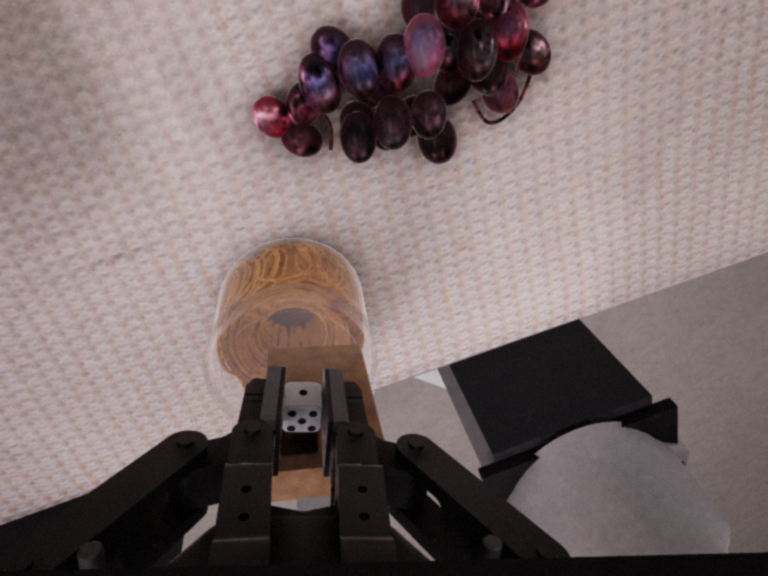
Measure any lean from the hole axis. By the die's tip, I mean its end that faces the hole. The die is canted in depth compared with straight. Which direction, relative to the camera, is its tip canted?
Away from the camera

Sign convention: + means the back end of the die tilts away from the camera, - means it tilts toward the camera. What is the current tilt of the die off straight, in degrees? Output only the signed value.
-3.6

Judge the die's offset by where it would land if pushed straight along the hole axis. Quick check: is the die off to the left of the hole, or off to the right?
It's off to the right.

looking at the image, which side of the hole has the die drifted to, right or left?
right

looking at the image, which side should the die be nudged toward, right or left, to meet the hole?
left

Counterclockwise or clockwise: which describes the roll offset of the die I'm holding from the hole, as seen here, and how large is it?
Clockwise, 3.2°.

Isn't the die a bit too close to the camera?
No

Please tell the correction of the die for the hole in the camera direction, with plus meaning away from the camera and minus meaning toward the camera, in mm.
-3.3 mm

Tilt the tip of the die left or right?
Right

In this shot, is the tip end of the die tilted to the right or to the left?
It's tilted to the left.

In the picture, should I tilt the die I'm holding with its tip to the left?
No
